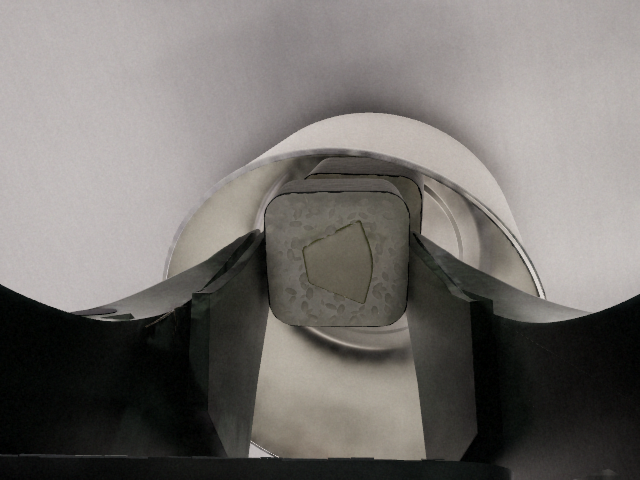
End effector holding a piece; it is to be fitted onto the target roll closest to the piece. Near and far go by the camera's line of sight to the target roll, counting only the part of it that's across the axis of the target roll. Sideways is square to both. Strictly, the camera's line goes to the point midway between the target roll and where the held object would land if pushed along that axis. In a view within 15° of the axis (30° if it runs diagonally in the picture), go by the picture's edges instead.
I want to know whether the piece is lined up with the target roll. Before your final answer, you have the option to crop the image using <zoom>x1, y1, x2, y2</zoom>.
<zoom>190, 70, 480, 360</zoom>
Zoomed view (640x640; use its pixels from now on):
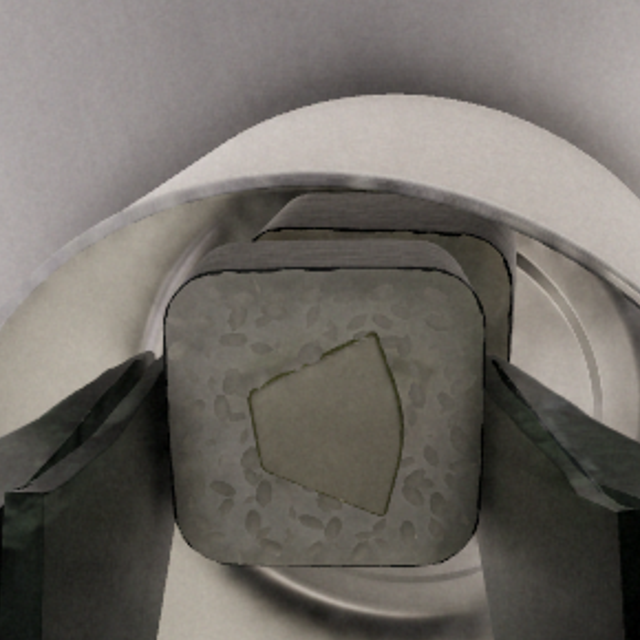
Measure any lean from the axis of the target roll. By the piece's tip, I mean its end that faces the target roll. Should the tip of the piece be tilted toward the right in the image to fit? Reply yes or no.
yes
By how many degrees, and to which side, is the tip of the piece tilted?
6.9° to the left
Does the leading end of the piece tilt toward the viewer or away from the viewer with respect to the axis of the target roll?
away
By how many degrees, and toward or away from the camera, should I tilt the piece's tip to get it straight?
10.2 degrees, toward the camera.
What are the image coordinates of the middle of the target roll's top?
[369, 362]
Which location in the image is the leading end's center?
[327, 374]
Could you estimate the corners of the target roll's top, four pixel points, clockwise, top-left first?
[231, 225], [516, 234], [500, 493], [245, 471]
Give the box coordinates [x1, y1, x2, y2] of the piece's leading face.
[185, 236, 468, 499]
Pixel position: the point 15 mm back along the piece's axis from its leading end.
[325, 405]
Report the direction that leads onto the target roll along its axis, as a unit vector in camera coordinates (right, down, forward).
[0.23, -0.39, 0.89]
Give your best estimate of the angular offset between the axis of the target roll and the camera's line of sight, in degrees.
24.1
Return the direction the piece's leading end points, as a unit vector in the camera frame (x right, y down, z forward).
[0.06, -0.29, 0.96]
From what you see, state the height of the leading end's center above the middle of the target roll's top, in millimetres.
6.4
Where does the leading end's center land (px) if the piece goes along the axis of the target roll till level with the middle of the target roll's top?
[335, 358]
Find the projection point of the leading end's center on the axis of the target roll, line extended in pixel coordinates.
[362, 379]
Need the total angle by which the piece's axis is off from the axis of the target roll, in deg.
12.3
